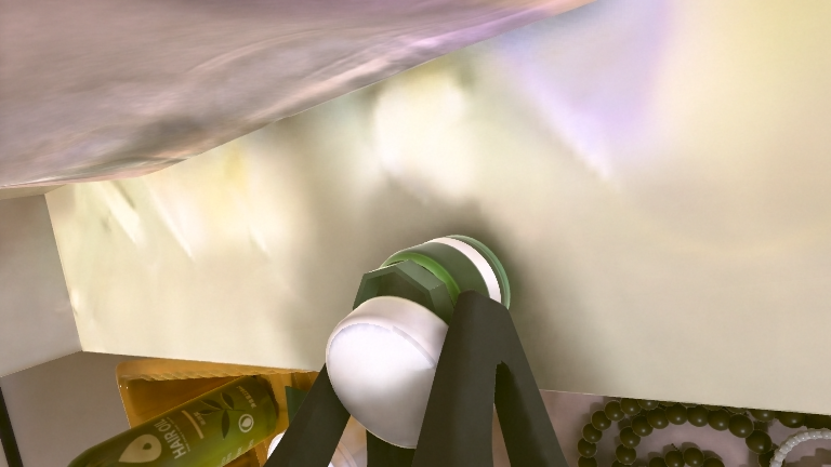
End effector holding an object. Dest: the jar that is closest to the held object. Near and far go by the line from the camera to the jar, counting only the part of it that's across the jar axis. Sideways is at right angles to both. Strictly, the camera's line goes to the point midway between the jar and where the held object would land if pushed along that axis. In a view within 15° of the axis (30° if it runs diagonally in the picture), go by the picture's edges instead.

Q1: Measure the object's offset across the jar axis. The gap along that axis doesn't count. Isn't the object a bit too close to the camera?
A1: Yes

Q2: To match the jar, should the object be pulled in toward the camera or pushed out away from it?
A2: Pushed out

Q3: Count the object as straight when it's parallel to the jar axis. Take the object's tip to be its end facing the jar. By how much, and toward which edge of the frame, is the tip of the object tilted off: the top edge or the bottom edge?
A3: 10.4° toward the top edge
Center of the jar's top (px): (395,321)
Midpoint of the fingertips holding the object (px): (424,311)
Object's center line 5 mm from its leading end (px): (395,373)
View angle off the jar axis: 44.6 degrees
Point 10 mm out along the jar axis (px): (365,335)
